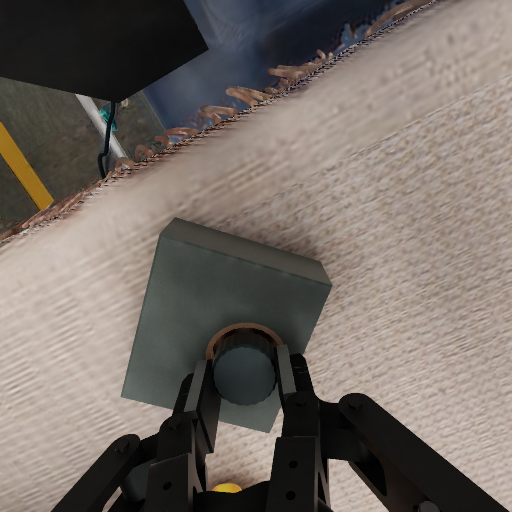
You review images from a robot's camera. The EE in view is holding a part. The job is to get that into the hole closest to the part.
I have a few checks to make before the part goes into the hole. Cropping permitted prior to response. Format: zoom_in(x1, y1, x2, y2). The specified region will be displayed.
zoom_in(160, 270, 300, 410)
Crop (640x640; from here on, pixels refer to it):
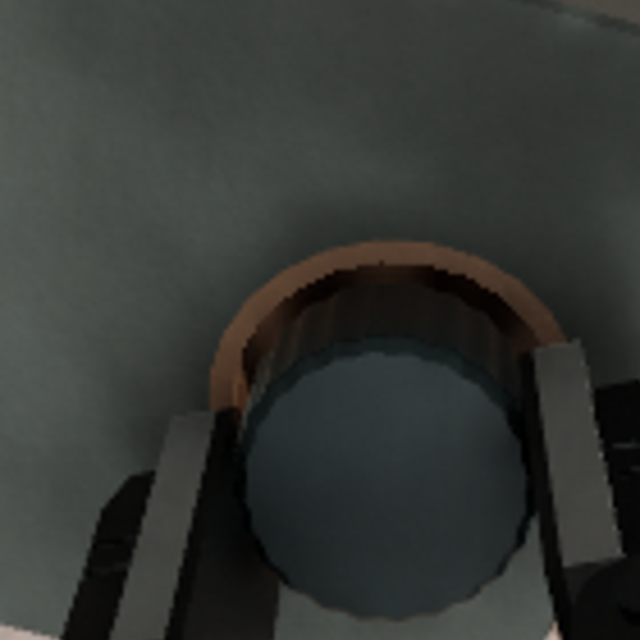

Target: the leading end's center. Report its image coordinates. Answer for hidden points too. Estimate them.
(392, 420)

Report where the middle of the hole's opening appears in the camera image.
(394, 404)

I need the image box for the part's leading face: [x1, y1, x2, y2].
[248, 281, 537, 555]

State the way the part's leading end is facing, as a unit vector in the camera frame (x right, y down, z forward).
[0.02, -0.15, 0.99]

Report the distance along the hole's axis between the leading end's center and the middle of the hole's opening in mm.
3.3 mm

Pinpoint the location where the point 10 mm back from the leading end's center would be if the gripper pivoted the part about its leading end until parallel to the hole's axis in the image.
(390, 479)

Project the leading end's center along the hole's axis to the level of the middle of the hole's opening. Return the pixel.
(393, 401)

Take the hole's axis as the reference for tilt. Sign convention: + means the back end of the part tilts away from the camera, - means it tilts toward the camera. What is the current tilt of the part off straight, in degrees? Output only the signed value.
-10.7

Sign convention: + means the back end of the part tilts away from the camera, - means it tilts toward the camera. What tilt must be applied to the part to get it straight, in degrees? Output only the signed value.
+10.7

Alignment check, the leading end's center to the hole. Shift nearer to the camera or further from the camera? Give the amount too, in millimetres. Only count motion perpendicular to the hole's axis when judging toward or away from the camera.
0.3 mm further

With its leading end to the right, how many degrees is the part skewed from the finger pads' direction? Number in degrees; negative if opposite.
-0.4
